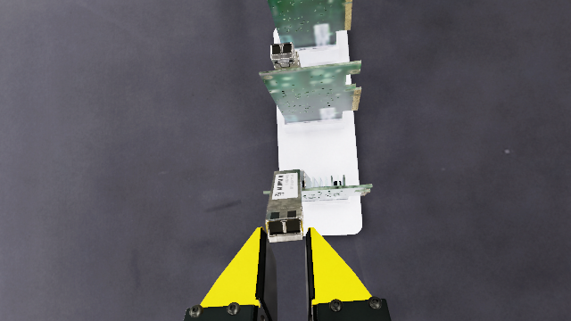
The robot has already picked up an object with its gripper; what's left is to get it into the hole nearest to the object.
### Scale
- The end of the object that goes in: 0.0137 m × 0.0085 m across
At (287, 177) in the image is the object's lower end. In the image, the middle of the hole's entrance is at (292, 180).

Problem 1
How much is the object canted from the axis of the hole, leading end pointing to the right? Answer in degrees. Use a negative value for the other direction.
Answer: -6
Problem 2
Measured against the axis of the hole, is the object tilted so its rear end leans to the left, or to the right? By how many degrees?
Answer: 6° right
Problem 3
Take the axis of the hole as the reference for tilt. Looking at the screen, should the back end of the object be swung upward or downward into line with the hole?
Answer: upward
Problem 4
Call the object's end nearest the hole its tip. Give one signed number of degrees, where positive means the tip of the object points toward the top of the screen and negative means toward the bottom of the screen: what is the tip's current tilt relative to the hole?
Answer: 26
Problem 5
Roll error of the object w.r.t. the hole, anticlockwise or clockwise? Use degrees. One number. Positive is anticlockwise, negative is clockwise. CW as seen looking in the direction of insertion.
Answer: 1
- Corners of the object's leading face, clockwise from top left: (274, 171), (299, 168), (301, 183), (275, 185)
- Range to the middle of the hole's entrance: 19.8 cm
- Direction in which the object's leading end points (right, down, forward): [0.03, -0.29, 0.96]
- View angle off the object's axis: 20°
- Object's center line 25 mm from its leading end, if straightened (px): (279, 171)
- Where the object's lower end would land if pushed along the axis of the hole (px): (292, 180)
